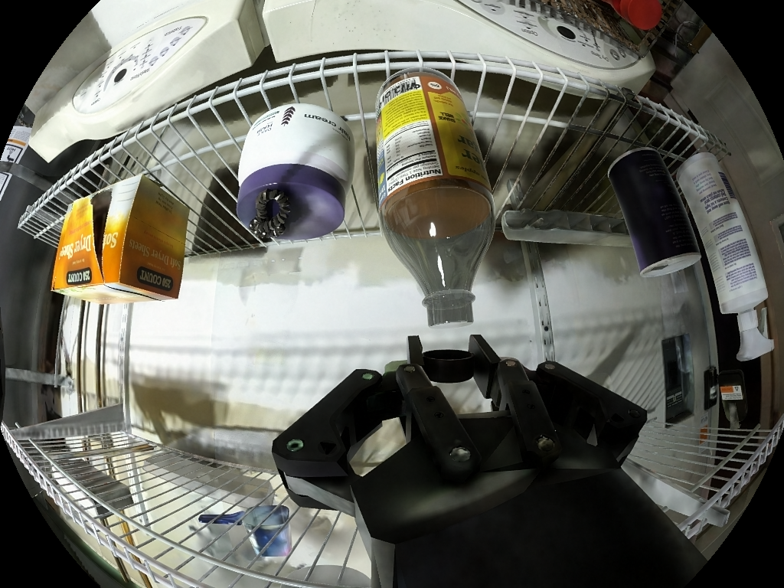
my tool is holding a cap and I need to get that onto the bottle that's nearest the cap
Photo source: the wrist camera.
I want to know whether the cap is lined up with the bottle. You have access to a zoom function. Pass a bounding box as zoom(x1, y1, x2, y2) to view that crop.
zoom(380, 300, 480, 400)
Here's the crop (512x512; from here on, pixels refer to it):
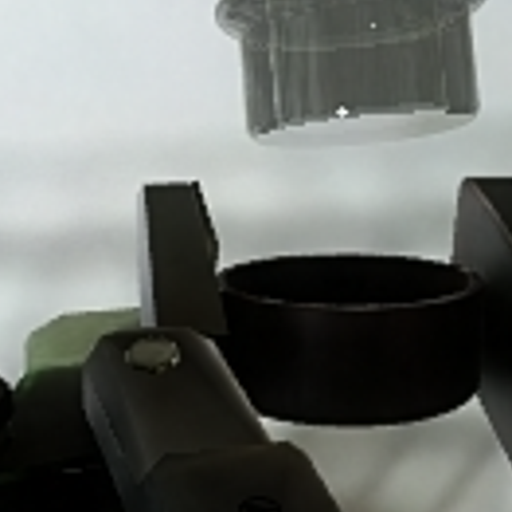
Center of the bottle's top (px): [362, 132]
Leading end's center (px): [348, 278]
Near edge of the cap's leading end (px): [346, 309]
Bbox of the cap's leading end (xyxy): [210, 252, 485, 309]
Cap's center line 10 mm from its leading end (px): [346, 367]
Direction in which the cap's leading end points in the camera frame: [0.00, -1.00, 0.01]
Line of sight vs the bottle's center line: 82 deg
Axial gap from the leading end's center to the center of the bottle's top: 14.5 mm
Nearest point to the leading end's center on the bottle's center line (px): [373, 272]
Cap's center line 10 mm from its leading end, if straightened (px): [354, 370]
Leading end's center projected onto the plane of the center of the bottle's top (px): [339, 146]
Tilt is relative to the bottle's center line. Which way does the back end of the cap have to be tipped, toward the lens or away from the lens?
Toward the lens
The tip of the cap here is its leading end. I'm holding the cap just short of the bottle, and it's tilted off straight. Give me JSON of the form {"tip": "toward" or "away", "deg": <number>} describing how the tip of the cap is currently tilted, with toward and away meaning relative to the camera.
{"tip": "toward", "deg": 14}
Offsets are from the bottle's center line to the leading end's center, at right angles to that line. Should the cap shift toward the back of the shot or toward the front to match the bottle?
Toward the front
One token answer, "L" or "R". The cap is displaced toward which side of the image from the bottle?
L
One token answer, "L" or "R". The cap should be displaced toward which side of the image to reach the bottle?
R
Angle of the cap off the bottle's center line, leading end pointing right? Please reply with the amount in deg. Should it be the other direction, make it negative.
5
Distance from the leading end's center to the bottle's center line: 9.8 mm
